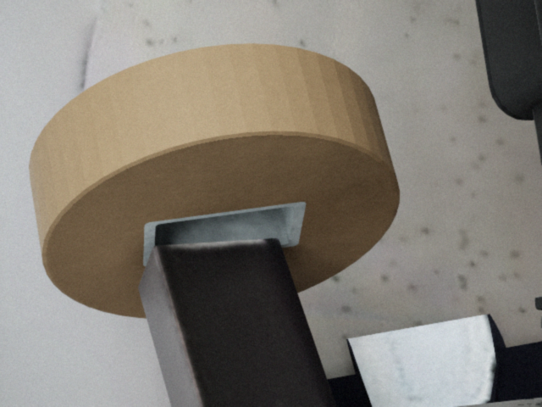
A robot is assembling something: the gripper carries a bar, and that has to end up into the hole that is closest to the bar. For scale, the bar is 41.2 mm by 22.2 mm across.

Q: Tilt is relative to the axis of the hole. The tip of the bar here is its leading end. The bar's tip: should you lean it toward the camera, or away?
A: toward

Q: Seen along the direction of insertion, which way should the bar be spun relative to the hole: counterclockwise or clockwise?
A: It should be spun counterclockwise.

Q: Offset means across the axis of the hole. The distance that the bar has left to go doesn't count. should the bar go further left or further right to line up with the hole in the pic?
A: further right

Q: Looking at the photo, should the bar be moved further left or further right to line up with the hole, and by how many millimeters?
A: Further right, 6.4 mm

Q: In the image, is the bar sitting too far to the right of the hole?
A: No

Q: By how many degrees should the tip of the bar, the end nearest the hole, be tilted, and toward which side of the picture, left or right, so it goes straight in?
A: 5° to the right

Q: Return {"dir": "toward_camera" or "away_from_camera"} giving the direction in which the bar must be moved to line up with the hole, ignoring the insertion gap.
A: {"dir": "toward_camera"}

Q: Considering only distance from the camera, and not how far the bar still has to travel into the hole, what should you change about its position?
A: Move it closer to the camera

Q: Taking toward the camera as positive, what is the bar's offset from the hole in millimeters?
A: -7.8 mm
